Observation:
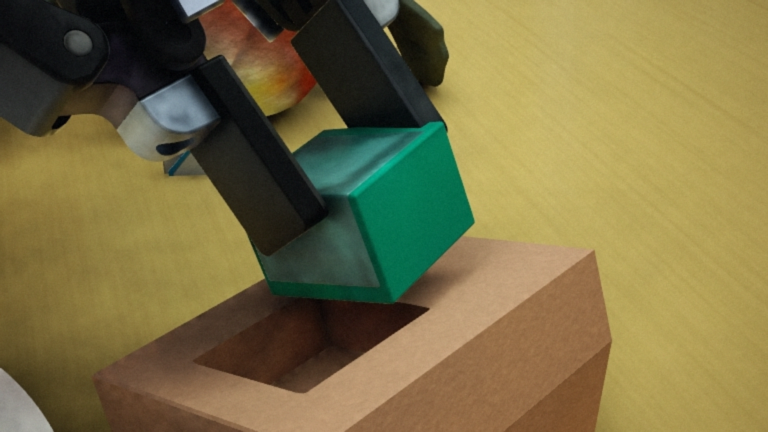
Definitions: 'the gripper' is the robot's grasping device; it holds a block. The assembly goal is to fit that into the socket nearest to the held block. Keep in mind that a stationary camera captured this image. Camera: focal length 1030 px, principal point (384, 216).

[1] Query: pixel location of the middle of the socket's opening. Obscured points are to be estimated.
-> (309, 335)
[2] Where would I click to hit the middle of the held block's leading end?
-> (374, 259)
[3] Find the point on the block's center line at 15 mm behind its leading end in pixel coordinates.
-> (352, 200)
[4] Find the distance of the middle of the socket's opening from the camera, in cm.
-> 21.9 cm
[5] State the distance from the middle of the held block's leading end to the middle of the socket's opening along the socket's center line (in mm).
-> 8 mm
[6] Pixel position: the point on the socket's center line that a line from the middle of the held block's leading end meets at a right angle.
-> (299, 301)
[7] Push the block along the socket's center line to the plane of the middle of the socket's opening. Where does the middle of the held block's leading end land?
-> (382, 292)
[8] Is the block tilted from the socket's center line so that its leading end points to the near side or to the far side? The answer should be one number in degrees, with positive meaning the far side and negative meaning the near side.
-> 4
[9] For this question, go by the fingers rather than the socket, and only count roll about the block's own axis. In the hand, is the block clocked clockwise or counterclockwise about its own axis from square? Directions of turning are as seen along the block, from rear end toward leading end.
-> counterclockwise
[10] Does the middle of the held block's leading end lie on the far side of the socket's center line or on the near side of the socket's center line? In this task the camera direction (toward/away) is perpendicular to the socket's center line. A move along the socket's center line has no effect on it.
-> far side
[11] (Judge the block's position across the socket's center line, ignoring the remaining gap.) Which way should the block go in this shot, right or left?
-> It should go left.
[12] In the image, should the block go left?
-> Yes
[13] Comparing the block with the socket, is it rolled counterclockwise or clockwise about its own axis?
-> counterclockwise
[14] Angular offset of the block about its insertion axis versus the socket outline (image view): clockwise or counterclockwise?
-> counterclockwise
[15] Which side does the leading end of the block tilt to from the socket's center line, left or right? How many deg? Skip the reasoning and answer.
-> right, 5 degrees
